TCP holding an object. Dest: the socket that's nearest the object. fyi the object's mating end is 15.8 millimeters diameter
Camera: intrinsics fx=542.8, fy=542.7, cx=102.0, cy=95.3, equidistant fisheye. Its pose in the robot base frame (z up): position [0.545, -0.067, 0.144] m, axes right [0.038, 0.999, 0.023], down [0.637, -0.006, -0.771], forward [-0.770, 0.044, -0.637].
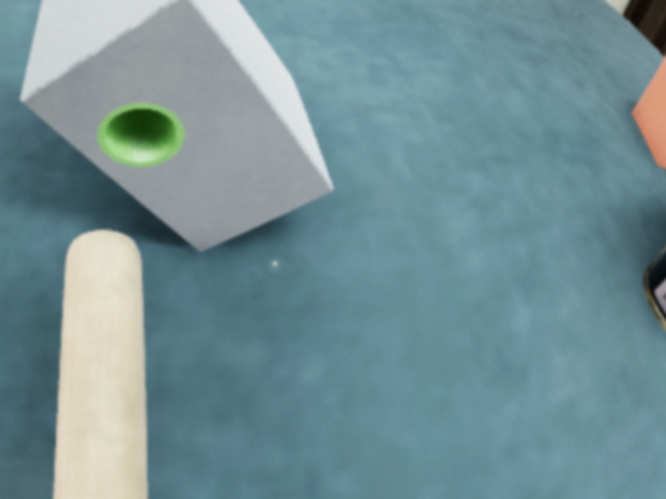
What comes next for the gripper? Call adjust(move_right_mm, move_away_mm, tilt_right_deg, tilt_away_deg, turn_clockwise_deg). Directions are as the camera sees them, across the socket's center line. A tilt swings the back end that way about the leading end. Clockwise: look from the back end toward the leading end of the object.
adjust(8.7, -1.2, 0, 1, 0)

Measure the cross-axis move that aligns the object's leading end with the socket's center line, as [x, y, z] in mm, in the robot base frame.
[0.5, 8.6, 1.7]

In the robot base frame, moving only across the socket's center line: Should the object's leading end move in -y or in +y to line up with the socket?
+y

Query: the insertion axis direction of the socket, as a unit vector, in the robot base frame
[-1.00, 0.06, 0.00]

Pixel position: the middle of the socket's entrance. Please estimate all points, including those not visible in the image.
(141, 136)

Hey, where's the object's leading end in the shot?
(104, 244)

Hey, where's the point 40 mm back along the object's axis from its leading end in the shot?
(99, 427)

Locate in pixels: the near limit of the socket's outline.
(141, 108)

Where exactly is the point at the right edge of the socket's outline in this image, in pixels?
(178, 136)

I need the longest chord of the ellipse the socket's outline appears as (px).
73 px

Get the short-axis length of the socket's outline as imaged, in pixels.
53 px

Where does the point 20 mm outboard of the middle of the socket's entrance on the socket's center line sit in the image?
(143, 198)

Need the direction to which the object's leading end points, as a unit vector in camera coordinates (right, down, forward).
[0.02, -0.62, 0.78]

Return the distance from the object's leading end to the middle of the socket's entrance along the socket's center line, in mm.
31.5 mm

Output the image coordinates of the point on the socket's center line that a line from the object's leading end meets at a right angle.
(145, 240)

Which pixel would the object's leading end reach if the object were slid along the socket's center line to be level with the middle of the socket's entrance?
(106, 140)

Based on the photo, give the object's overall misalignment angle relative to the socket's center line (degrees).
1 degree
